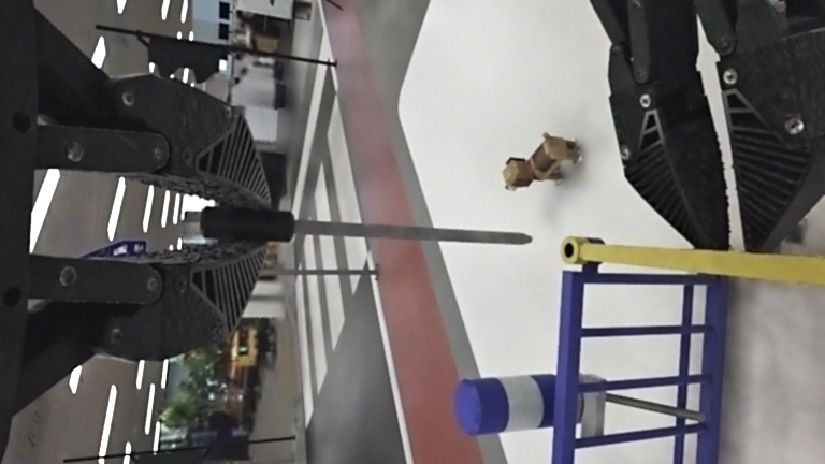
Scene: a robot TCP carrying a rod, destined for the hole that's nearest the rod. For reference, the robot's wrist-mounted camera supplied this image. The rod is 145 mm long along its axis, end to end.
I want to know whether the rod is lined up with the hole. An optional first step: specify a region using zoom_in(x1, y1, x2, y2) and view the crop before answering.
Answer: zoom_in(460, 180, 600, 320)
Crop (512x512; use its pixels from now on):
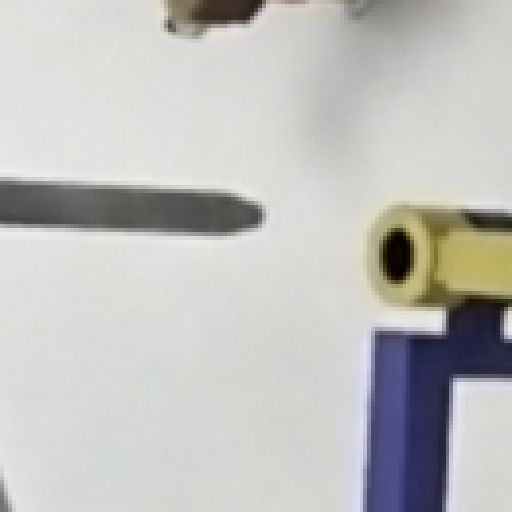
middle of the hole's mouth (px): (396, 256)
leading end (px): (257, 216)
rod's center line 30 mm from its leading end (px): (47, 205)
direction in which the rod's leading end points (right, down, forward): [0.95, 0.05, 0.31]
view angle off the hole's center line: 52°
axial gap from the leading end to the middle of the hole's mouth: 22.5 mm
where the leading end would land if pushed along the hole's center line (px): (399, 222)
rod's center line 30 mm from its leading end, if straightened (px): (53, 206)
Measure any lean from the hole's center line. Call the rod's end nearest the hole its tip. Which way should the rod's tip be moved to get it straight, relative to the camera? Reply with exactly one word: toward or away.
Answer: away
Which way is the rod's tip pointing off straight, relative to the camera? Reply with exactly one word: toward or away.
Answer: toward
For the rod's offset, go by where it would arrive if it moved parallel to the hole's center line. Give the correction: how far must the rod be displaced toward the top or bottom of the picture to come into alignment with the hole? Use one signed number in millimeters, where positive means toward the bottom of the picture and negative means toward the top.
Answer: +4.5 mm
